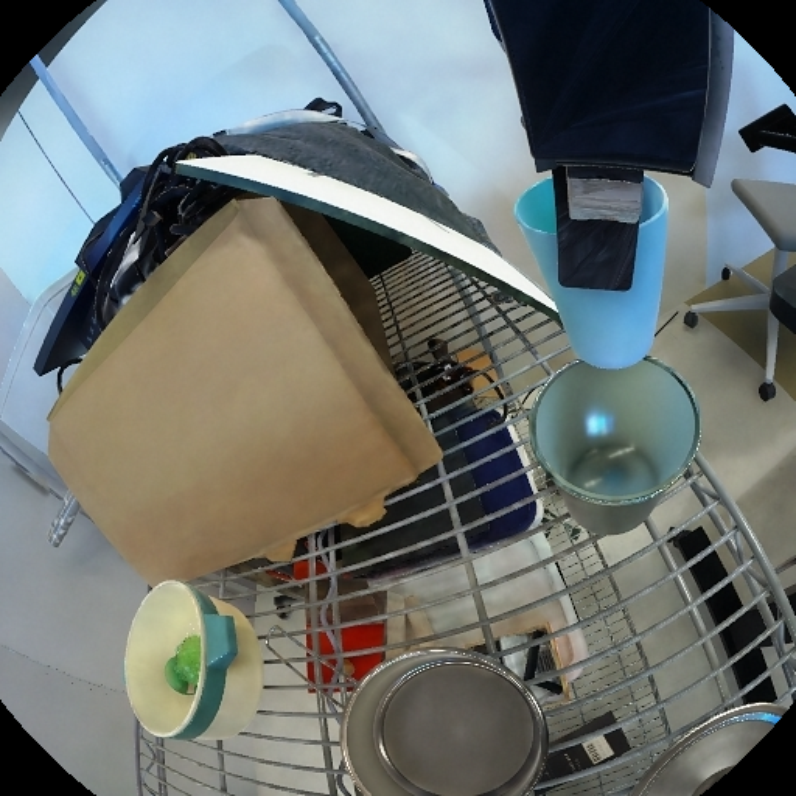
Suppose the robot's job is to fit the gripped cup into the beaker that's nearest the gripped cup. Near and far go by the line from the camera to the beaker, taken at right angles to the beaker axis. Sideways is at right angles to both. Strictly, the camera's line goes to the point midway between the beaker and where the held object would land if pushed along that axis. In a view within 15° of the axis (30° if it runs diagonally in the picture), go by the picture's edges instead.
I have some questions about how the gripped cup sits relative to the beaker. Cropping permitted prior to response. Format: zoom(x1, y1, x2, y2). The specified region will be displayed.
zoom(426, 210, 796, 580)
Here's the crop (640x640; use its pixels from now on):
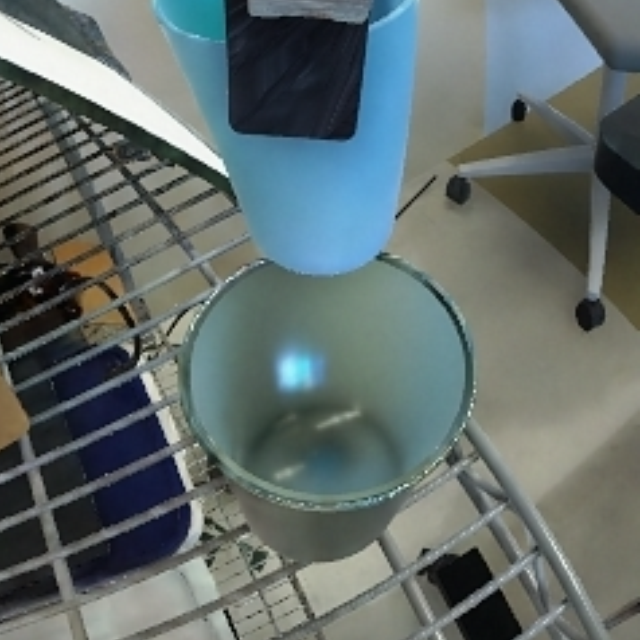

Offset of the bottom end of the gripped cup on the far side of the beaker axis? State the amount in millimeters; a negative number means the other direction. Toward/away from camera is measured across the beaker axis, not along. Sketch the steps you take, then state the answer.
Lower end at (320, 216), beaker at (328, 355)
Gap along the axis ≈ 10.6 mm
Pushed straight in, it lands at (322, 246)
Its miss has a component of 108.7 px farther from the camera
Scale that way ≈ 3.05 px/mm
Offset = 108.7 / 3.05 = 35.6 mm
Final answer: 35.6

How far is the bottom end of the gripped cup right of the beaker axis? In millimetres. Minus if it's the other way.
-0.9

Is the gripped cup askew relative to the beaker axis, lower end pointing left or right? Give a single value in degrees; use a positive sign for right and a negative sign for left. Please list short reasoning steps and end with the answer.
Lower end at (320, 216)
20 mm back along its center line: (316, 157)
If it were straight, that would be at (314, 153)
The difference has a component of 1.7 px right
At about 4.04 px/mm, that's 1.7 / 4.04 = 0.4 mm
Its tail end leans asin(0.4 / 20) = 1° that way, so its lower end points left
Final answer: -1

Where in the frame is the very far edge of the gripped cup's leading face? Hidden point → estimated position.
(316, 164)

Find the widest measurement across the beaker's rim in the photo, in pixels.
290 px

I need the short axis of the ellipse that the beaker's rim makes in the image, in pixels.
253 px

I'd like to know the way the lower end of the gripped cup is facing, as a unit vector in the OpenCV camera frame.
[0.48, 0.55, 0.68]

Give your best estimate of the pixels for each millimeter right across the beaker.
4.1

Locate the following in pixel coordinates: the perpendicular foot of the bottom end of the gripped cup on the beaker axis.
(328, 326)
